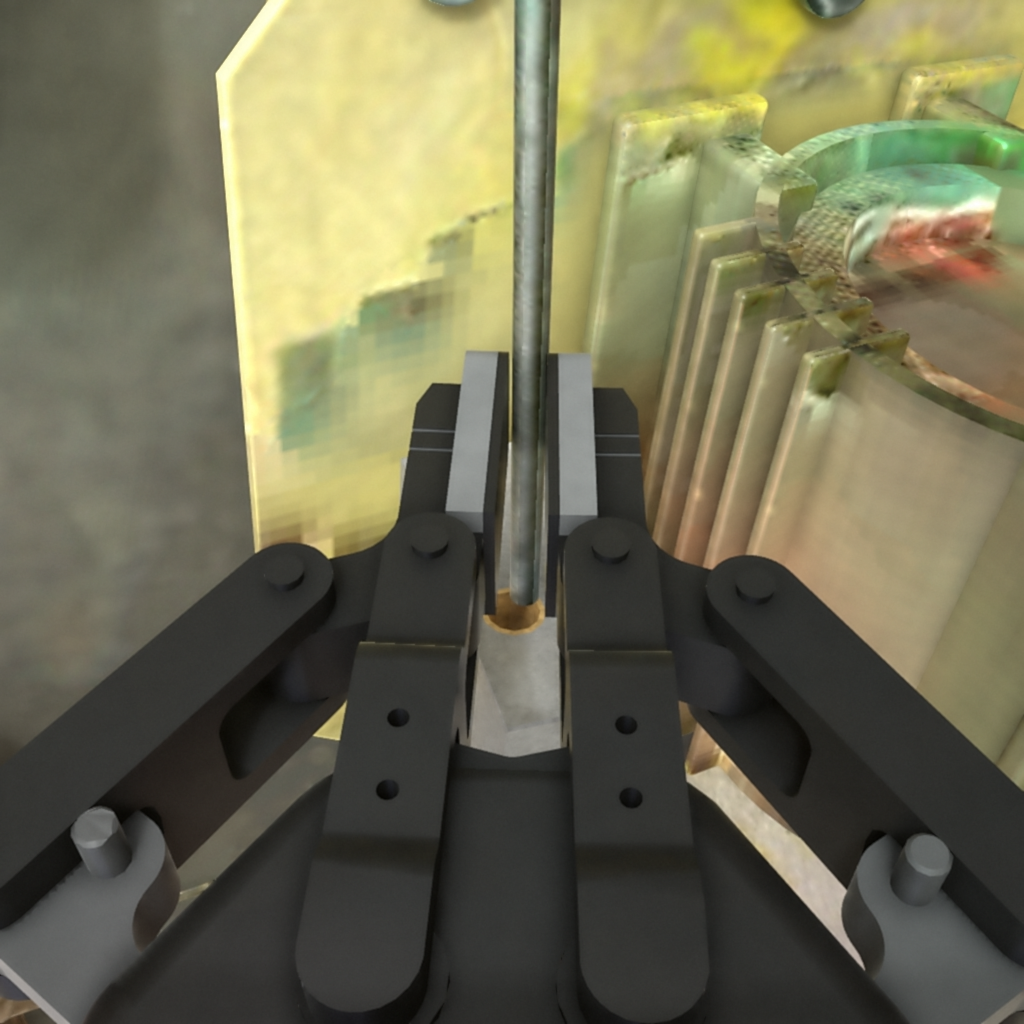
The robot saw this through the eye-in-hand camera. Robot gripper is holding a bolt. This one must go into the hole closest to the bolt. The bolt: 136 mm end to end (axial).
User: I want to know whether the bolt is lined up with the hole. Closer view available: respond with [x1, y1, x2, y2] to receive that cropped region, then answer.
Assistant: [430, 510, 620, 700]
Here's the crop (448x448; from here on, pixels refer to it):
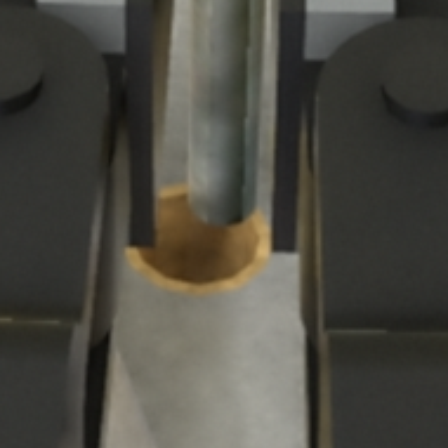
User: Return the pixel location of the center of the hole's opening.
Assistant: x=196, y=237
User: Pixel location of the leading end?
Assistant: x=223, y=199
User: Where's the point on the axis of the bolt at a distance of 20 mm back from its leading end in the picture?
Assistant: x=226, y=36
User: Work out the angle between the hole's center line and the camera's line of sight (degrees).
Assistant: 43 degrees
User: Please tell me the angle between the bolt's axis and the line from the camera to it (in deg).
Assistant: 39 degrees
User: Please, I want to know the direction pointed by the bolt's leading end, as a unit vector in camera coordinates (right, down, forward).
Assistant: [-0.01, 0.67, 0.74]
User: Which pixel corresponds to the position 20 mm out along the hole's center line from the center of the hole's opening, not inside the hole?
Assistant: x=216, y=60
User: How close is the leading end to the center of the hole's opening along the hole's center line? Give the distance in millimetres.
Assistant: 3.0 mm
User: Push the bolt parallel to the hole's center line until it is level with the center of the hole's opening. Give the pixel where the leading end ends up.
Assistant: x=220, y=224
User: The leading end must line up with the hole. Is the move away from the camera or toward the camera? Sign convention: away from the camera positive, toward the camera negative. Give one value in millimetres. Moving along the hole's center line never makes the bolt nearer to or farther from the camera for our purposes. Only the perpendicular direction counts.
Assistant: -1.8
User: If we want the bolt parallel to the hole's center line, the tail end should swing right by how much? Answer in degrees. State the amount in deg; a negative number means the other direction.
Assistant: 4
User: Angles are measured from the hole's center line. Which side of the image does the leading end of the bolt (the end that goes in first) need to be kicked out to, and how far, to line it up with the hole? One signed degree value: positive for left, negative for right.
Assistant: 4°
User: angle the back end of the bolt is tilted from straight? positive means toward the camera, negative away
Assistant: +6°
